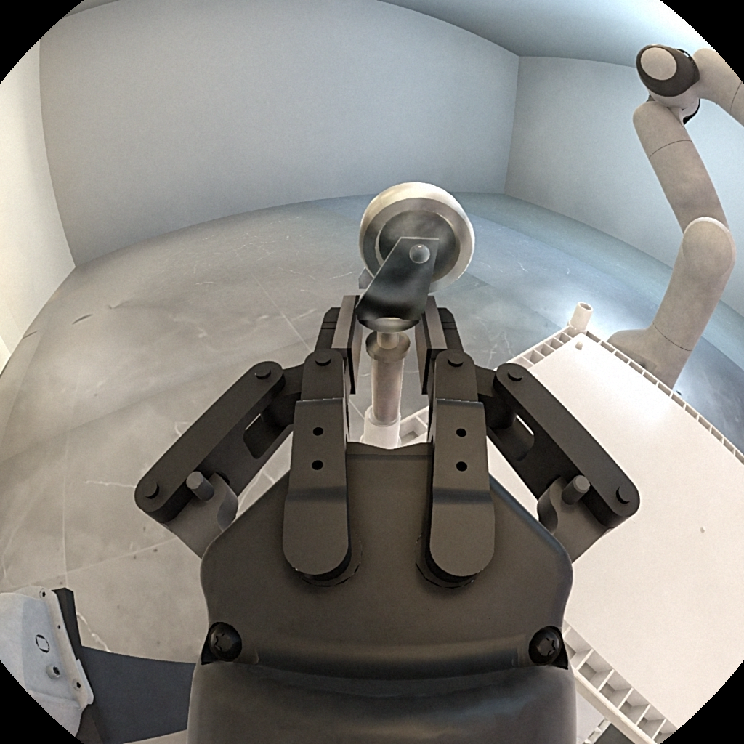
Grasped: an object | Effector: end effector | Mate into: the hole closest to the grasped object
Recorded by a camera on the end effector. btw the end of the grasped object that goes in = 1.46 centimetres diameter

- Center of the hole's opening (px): (382, 414)
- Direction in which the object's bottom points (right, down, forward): [0.00, 0.67, 0.74]
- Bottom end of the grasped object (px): (385, 413)
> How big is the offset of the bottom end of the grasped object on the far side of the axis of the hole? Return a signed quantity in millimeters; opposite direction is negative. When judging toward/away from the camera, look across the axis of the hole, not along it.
-1.6
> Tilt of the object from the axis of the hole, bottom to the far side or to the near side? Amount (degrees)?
7° to the far side
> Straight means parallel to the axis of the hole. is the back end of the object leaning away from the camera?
no
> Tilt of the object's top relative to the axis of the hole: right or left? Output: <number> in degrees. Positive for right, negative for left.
-1
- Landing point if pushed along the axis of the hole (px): (385, 416)
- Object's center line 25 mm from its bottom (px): (387, 384)
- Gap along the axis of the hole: 2.4 mm
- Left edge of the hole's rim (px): (369, 413)
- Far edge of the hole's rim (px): (383, 404)
